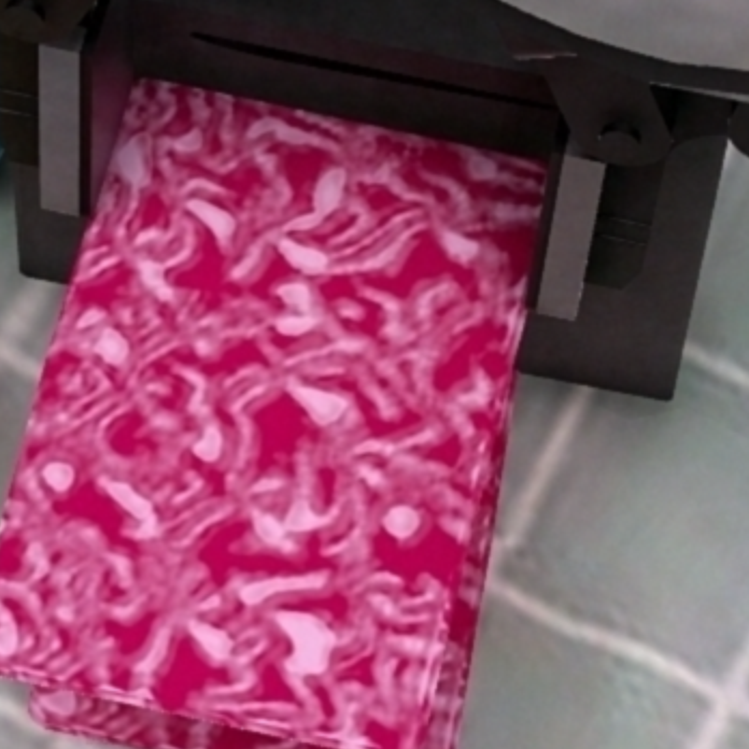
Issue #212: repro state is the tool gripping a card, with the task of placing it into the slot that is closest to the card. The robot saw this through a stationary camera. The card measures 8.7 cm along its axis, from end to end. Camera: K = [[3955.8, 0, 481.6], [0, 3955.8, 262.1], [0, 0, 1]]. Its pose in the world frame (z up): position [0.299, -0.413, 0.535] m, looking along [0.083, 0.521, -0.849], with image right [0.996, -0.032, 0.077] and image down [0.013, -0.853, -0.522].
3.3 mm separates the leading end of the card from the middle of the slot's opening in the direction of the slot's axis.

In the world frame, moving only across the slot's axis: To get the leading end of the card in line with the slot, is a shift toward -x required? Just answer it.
no
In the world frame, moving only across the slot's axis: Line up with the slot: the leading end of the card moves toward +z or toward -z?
+z
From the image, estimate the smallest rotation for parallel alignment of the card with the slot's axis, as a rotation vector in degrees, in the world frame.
[-2, 0, 1]
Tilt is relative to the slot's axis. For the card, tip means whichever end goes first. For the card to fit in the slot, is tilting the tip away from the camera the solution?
Yes
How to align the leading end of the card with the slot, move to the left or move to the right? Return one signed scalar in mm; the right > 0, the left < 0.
7
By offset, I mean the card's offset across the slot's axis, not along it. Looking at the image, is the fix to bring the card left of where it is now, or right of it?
The fix is to bring it right.
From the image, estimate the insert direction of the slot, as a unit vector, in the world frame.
[0.21, 0.98, 0.00]
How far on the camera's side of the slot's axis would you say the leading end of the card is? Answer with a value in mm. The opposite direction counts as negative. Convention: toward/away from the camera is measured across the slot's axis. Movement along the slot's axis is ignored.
-7
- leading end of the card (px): (345, 117)
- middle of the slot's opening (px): (413, 82)
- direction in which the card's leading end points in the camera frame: [0.20, -0.84, 0.50]
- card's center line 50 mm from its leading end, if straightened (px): (264, 445)
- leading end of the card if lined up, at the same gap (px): (408, 102)
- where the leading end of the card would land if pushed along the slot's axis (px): (350, 97)
